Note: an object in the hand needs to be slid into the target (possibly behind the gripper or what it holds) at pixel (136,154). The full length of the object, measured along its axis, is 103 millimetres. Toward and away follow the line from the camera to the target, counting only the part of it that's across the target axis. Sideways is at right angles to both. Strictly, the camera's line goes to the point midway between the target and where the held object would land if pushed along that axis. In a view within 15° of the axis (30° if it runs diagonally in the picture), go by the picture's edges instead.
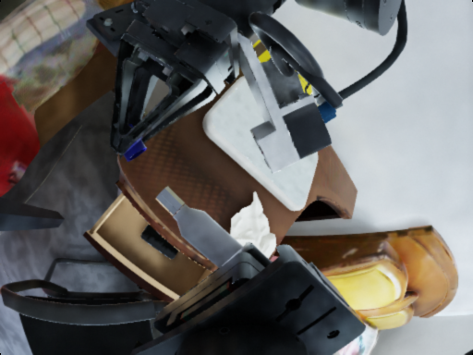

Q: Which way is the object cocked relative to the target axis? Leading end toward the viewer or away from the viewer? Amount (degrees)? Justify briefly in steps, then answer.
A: If it were straight, the object would be seen about 93° from end-on
It's seen about 84° from end-on
Its tail end leans 93 - 84 = 9° toward the viewer, so its leading end points away from the viewer
Answer: away, 9 degrees
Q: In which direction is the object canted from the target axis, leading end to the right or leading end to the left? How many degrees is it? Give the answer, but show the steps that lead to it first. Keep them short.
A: Leading end at (161, 192)
50 mm back along its center line: (209, 237)
If it were straight, that would be at (199, 242)
The difference has a component of 10.6 px to the right
At about 1.25 px/mm, that's 10.6 / 1.25 = 8.5 mm
Its tail end leans asin(8.5 / 50) = 10° that way, so its leading end points to the left
Answer: left, 10 degrees
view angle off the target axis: 81 degrees
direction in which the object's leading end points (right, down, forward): [-0.71, -0.70, -0.10]
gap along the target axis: 34.2 mm
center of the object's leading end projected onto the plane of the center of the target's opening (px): (136, 154)
